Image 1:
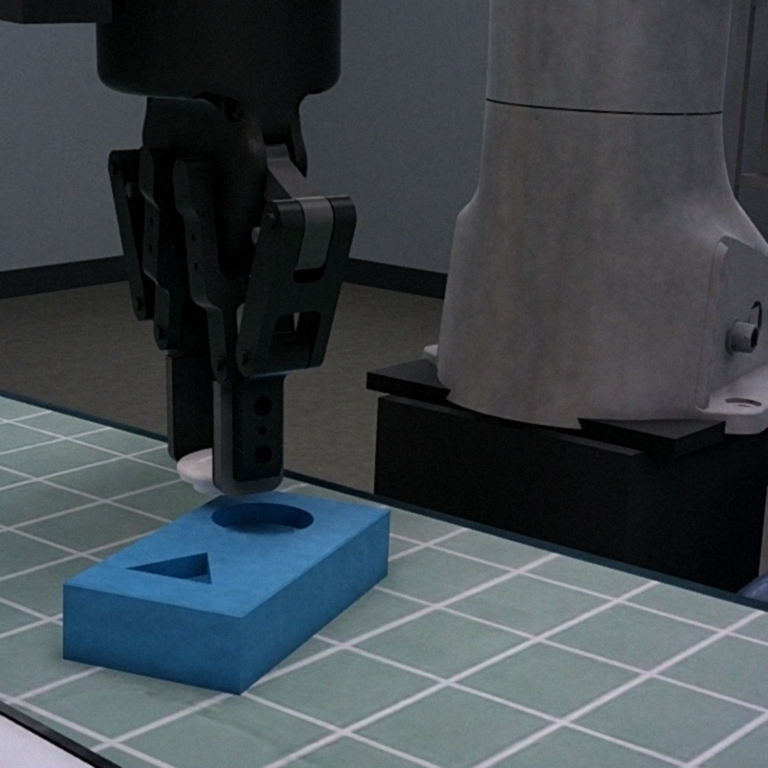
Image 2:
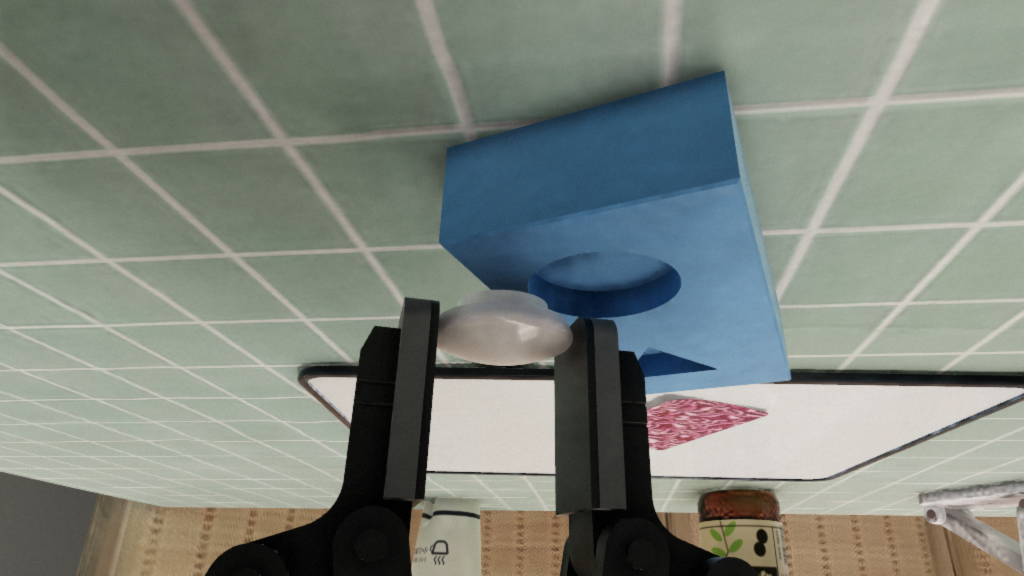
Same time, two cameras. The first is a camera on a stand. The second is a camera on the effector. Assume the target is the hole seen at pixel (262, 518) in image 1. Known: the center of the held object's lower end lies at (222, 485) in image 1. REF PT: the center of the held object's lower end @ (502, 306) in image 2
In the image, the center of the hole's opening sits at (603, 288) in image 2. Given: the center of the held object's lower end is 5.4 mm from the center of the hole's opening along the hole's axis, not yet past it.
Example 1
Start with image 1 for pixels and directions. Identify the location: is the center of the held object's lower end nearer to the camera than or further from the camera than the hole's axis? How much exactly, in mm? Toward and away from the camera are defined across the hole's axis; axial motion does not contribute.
Further, 17.2 mm

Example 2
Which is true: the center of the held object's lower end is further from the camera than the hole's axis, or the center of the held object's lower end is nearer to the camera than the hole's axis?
Further

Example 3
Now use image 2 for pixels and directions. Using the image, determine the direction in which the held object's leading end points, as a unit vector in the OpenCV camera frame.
[0.02, -0.92, 0.38]

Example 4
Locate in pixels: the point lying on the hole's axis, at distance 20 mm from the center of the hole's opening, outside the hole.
(606, 376)

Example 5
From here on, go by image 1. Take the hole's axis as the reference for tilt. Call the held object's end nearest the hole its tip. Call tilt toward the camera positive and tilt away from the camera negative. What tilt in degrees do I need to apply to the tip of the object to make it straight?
+2°

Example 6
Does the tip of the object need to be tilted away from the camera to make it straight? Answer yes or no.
no

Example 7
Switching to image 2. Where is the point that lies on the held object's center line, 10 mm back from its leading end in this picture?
(501, 351)

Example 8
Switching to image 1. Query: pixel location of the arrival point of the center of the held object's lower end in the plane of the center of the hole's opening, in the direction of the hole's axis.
(222, 501)

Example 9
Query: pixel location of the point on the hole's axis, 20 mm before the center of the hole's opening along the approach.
(264, 457)

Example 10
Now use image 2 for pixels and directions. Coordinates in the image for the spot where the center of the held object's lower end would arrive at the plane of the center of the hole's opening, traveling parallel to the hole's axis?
(503, 284)

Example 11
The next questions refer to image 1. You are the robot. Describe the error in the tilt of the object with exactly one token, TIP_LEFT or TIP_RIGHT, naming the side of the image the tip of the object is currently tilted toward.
TIP_RIGHT

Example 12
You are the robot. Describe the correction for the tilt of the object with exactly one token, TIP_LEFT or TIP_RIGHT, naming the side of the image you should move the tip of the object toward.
TIP_LEFT

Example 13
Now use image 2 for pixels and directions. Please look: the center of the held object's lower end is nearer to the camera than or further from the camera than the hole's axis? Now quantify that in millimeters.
Nearer, 2.0 mm

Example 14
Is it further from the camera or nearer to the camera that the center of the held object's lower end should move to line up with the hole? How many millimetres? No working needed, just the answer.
Further, 2.0 mm
